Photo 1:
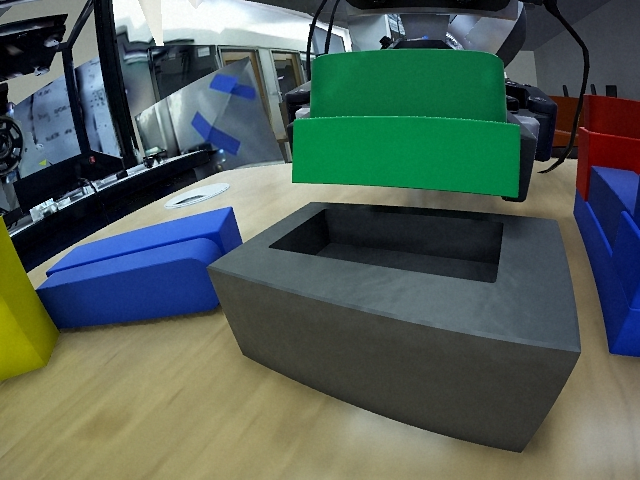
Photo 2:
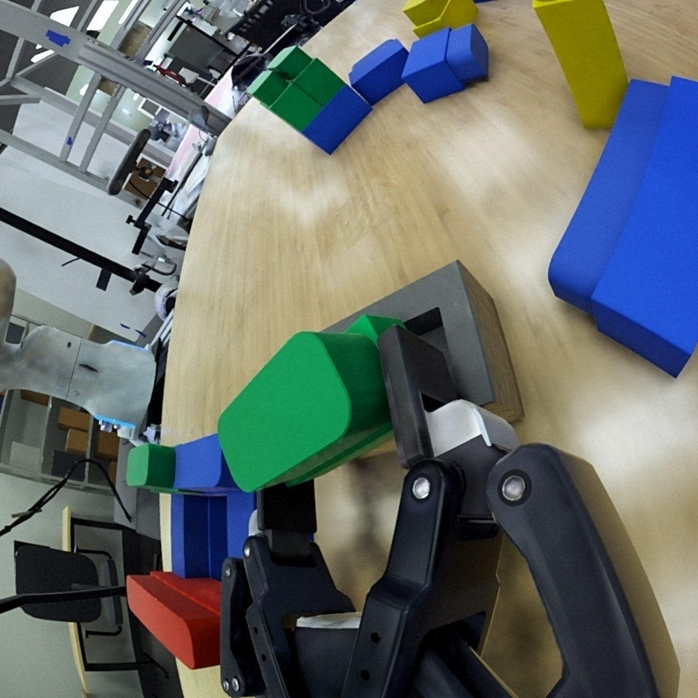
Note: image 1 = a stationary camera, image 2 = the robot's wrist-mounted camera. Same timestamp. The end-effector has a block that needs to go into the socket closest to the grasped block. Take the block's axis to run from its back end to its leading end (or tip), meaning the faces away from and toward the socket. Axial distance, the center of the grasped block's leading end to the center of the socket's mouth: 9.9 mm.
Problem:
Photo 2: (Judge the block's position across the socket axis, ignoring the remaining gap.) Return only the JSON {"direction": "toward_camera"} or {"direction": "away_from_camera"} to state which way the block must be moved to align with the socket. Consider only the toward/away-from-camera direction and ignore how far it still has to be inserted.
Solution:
{"direction": "away_from_camera"}
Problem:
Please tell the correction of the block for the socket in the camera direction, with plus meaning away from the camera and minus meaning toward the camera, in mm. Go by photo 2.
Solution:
+5 mm
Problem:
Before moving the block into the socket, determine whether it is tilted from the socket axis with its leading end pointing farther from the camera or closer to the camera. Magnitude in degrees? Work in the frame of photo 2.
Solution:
7° farther
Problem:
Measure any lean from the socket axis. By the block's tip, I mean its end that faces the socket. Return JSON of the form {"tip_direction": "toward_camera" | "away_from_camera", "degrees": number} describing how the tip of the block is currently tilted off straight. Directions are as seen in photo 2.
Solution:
{"tip_direction": "away_from_camera", "degrees": 7}
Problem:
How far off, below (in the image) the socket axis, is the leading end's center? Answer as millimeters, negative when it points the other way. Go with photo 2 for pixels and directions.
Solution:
13
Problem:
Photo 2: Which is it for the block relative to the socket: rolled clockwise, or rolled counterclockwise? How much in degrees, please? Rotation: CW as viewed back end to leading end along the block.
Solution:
13° counterclockwise
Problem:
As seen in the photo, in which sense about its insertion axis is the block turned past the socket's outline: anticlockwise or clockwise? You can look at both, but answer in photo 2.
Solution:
anticlockwise
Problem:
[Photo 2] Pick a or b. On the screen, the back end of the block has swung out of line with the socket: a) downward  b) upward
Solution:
a
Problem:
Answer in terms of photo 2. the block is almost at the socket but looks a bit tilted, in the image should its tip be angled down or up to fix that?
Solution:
its tip should be angled down.
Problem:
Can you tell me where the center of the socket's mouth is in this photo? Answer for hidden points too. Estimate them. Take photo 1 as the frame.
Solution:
(386, 235)
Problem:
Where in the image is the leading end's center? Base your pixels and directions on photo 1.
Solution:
(405, 187)
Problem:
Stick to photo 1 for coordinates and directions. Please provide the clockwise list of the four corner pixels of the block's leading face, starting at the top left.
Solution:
(290, 183), (327, 183), (496, 194), (518, 198)
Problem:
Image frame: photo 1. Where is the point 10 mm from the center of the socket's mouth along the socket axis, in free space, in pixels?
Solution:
(383, 201)
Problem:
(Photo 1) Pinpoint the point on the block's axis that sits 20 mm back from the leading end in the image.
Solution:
(407, 123)
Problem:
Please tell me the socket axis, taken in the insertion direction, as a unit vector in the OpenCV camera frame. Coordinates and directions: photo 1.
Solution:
[0.17, 0.89, 0.41]
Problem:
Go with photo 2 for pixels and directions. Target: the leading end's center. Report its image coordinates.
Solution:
(357, 406)
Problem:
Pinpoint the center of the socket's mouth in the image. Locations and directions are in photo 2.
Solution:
(374, 375)
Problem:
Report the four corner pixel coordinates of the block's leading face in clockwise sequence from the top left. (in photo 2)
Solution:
(291, 407), (399, 317), (449, 401), (322, 475)
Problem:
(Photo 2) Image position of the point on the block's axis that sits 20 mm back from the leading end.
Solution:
(317, 414)
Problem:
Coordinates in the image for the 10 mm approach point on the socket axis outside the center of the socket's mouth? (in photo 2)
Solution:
(357, 368)
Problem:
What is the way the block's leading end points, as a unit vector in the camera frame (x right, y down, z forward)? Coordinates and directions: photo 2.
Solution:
[0.64, -0.01, 0.77]
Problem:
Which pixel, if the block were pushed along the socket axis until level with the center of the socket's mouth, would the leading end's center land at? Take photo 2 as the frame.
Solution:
(374, 410)
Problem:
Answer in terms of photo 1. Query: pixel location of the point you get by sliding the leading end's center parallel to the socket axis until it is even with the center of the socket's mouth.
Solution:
(408, 217)
